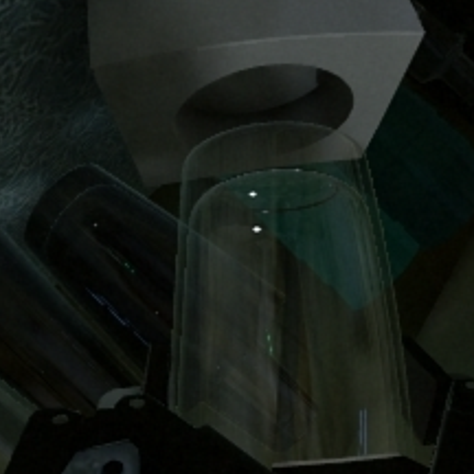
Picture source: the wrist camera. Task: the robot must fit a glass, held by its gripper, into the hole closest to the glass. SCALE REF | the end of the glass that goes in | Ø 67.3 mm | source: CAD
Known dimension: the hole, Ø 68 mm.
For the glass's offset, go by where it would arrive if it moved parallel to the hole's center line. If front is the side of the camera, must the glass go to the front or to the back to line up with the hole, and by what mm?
To the back, 6 mm.

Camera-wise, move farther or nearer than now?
Farther

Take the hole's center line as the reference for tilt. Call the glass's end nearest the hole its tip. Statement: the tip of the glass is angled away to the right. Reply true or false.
true
